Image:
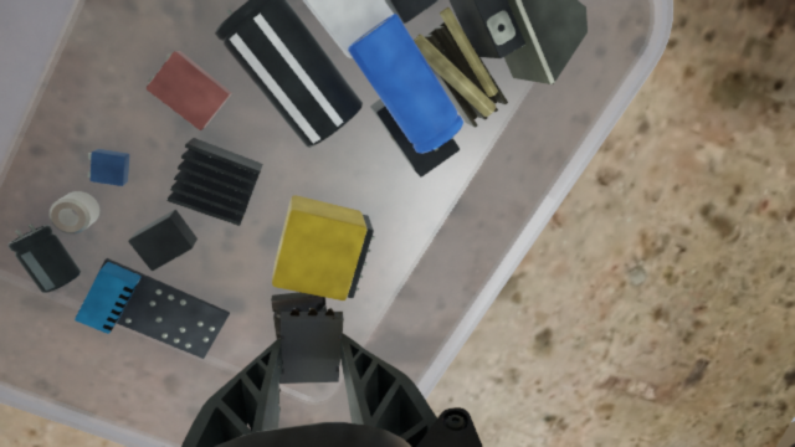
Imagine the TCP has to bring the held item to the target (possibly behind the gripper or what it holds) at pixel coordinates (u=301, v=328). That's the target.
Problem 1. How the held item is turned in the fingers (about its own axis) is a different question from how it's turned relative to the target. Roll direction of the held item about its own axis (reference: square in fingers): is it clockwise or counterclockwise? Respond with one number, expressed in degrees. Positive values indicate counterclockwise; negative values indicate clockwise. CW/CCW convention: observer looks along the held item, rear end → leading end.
-6

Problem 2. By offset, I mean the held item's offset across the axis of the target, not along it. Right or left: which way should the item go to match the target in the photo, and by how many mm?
Left, 3 mm

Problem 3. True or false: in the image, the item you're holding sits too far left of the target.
False

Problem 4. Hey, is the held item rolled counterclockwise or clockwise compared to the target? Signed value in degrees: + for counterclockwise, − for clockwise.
-8

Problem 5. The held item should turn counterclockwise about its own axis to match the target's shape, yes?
Yes

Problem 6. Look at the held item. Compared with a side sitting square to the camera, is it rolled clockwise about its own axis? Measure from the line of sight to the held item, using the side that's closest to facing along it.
Yes

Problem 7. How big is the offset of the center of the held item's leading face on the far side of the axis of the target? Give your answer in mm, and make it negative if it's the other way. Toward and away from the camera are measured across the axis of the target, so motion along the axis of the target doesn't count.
-7

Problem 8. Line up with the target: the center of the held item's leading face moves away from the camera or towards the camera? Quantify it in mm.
Away, 7 mm

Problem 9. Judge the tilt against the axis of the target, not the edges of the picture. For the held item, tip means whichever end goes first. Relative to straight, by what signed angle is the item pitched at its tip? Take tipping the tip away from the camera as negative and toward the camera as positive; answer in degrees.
+7°

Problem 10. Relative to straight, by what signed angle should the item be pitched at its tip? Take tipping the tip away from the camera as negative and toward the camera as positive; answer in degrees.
-7°
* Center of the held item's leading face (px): (310, 343)
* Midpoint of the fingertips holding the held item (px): (310, 341)
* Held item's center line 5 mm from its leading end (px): (310, 352)
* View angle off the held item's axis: 38 deg
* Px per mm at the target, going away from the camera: 2.4
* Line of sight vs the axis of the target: 29 deg
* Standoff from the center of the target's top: 23 mm
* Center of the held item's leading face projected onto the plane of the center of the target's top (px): (310, 311)
